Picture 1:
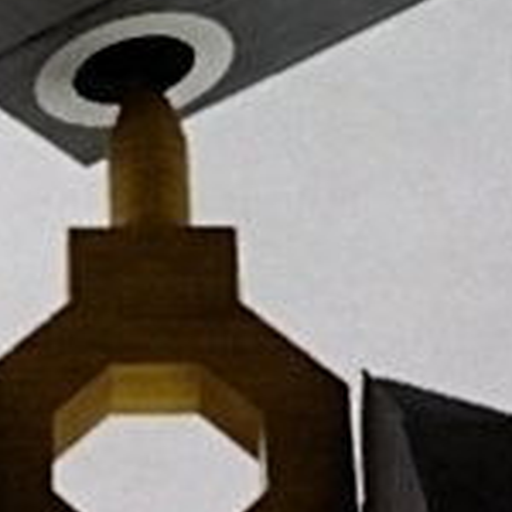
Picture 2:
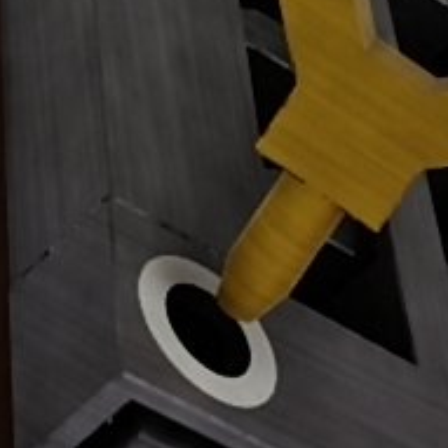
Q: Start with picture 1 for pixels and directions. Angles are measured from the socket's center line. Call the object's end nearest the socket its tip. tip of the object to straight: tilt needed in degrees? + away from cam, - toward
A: -12°
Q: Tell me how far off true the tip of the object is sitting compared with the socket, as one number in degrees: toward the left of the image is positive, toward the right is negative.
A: -11°
